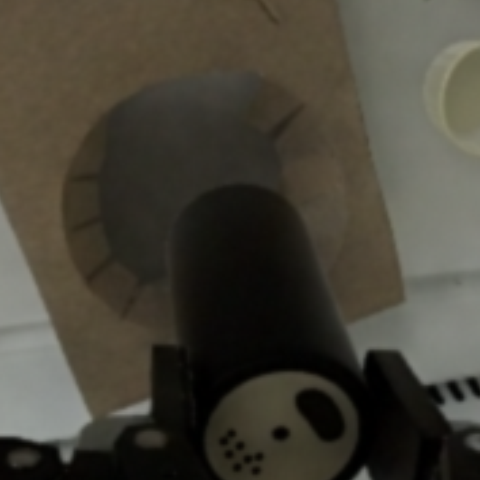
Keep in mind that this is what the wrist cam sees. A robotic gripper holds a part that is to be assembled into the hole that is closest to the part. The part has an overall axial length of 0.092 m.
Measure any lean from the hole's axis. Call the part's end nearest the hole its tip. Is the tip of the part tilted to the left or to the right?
The tip is tilted to the right.
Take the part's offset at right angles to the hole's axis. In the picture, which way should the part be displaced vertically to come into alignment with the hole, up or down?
Up
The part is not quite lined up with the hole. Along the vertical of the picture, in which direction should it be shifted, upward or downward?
Upward
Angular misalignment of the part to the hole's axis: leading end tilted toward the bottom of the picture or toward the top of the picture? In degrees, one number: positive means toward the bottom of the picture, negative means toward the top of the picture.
-3
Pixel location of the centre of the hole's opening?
(210, 208)
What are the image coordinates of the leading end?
(238, 249)
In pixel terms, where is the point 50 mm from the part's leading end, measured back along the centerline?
(258, 334)
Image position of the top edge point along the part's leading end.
(241, 181)
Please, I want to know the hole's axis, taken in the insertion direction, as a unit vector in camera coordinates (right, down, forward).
[-0.16, -0.46, 0.87]
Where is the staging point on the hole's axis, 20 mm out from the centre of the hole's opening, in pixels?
(229, 231)
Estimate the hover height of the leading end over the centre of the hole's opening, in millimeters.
6 mm
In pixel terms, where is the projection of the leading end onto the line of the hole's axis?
(215, 214)
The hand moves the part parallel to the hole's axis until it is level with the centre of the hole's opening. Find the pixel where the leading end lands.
(232, 242)
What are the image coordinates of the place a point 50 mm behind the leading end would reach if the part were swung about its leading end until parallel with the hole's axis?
(297, 324)
